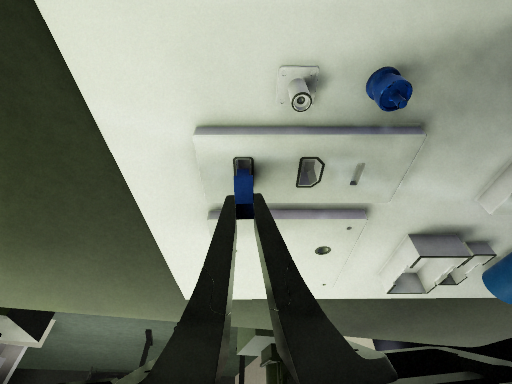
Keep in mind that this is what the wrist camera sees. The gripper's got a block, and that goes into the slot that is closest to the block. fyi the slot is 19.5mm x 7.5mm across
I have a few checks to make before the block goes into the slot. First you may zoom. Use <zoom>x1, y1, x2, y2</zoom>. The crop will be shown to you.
<zoom>180, 120, 300, 240</zoom>
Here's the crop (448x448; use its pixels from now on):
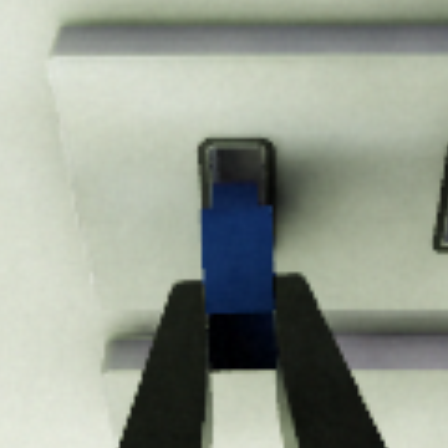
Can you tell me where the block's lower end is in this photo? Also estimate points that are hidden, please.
[235, 234]
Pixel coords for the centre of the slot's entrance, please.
[238, 200]
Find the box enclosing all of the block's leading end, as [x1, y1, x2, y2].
[210, 180, 258, 283]
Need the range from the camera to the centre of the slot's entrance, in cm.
13.7 cm
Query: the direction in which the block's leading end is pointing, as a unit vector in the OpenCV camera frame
[-0.07, -0.56, 0.82]
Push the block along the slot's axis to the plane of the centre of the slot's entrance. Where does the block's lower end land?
[236, 217]
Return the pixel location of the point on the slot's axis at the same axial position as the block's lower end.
[237, 216]
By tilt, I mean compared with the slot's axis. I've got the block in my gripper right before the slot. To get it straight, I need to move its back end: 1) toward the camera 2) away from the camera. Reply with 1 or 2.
2
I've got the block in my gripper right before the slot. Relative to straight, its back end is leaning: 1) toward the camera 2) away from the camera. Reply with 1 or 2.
1
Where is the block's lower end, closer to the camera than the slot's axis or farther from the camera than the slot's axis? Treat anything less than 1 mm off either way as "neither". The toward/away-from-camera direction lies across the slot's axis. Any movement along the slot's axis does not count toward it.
farther
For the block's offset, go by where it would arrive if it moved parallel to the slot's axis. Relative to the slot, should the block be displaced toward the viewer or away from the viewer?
Toward the viewer
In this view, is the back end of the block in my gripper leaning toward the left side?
No
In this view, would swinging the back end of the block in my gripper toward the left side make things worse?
No
